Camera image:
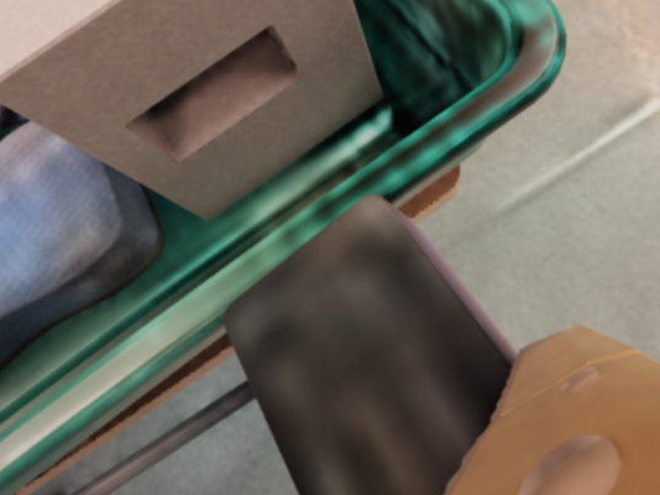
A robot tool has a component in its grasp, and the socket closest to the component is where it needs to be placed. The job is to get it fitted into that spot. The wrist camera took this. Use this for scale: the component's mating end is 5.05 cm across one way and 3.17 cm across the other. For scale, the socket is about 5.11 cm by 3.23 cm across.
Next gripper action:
Swing the component's rear end 7 degrees to the far side, pivoting on its leading end. Roll it 9 degrees clockwise, as seen from its rear end. Move the component 2.5 mm to the near side. Then slide it straight in.
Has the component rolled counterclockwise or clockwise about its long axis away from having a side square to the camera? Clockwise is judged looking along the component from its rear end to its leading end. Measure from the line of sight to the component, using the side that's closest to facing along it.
Counterclockwise
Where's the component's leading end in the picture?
x=321, y=261
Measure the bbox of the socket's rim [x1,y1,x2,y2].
[123, 23, 302, 163]
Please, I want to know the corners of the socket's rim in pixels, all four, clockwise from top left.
x=123, y=125, x=272, y=23, x=302, y=76, x=177, y=163
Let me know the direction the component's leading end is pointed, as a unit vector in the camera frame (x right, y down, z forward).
[-0.48, -0.67, 0.57]
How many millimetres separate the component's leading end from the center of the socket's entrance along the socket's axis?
59.6 mm
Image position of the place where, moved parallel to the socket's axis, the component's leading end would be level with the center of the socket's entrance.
x=222, y=103
